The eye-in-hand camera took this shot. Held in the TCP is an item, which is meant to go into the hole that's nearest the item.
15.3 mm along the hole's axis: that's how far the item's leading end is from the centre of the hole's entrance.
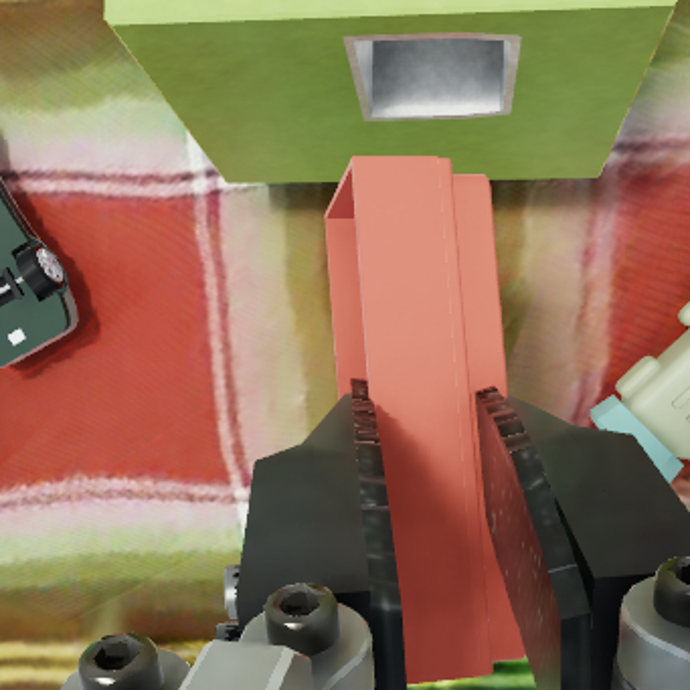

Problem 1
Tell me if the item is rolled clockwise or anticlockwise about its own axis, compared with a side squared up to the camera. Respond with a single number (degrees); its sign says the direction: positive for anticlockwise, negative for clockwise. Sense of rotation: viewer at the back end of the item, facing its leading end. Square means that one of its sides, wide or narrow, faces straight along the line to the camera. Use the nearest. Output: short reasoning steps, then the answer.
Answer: Across its leading end, its midline runs from (337, 188) to (465, 187)
Square to the camera, that would run from (336, 194) to (468, 181)
So it's rolled about 15° clockwise
So: -15
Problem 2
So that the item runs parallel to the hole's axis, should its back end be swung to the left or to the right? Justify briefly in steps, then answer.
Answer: Leading end at (402, 188)
50 mm back along its center line: (429, 543)
If it were straight, that would be at (395, 543)
The difference has a component of 34.6 px to the right
At about 7.23 px/mm, that's 34.6 / 7.23 = 4.8 mm
Its back end leans asin(4.8 / 50) = 6° that way, so its leading end points to the left
So: left
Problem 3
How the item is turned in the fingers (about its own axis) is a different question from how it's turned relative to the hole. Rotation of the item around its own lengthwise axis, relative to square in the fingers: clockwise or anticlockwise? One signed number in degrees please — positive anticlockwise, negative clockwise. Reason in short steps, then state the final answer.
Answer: Across its leading end, its midline runs from (337, 188) to (465, 187)
Square in the fingers, that would run from (336, 192) to (468, 183)
So it's rolled about 11° clockwise
So: -11
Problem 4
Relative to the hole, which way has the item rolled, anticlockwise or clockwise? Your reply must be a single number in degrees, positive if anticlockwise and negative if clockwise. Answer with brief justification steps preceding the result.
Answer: Across its leading end, its midline runs from (337, 188) to (465, 187)
Matched to the hole, that would run from (336, 195) to (468, 180)
So it's rolled about 17° clockwise
So: -17
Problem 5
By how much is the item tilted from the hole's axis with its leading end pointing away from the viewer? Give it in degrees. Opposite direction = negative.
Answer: 1
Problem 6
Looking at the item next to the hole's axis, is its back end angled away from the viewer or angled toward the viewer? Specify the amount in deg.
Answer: toward, 1°
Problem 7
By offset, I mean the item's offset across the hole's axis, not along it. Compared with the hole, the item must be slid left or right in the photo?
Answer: Right
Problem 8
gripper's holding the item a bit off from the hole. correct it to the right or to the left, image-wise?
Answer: to the right
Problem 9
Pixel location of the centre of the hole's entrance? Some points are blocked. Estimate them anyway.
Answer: (434, 80)
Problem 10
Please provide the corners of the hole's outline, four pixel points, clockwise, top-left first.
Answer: (353, 41), (511, 36), (502, 114), (371, 117)
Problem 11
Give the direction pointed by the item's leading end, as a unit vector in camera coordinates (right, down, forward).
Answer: [-0.07, -1.00, 0.06]
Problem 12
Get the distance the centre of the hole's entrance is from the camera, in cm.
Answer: 14.2 cm
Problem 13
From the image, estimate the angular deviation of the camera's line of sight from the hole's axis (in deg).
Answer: 66°
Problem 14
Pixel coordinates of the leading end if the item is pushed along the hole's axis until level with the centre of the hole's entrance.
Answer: (404, 80)
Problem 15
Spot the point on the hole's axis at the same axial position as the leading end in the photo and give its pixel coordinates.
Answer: (432, 188)
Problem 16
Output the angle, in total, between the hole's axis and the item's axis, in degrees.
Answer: 6°
